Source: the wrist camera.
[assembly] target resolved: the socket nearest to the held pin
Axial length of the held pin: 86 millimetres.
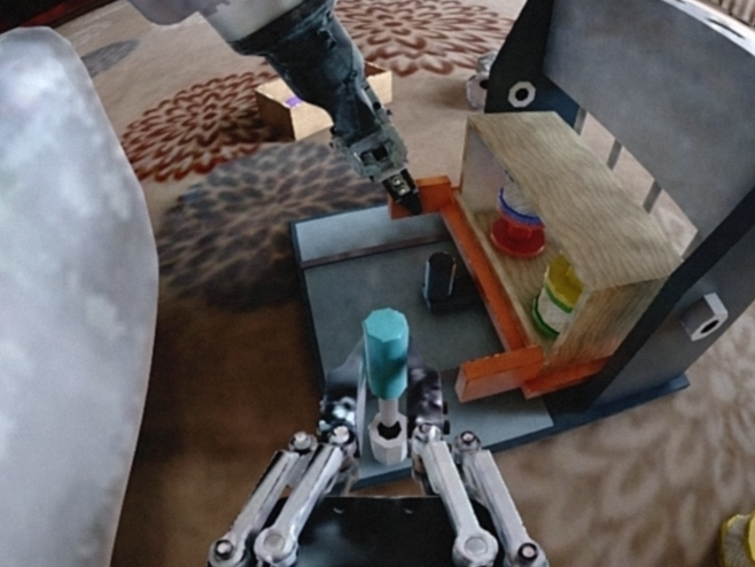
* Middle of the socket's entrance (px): (389, 428)
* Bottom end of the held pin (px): (389, 423)
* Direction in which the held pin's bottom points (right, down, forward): [0.03, 0.58, 0.81]
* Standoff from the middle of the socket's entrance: 2 mm
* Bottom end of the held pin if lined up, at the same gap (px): (389, 427)
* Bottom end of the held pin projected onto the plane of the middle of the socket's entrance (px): (389, 424)
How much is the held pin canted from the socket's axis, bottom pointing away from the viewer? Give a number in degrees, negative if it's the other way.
-6
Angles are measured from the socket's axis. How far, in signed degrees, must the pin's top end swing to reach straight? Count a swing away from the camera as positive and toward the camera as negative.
-6°
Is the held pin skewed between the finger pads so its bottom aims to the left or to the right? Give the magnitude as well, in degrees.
2° left
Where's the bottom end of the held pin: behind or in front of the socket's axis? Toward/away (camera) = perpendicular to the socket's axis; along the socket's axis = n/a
Behind
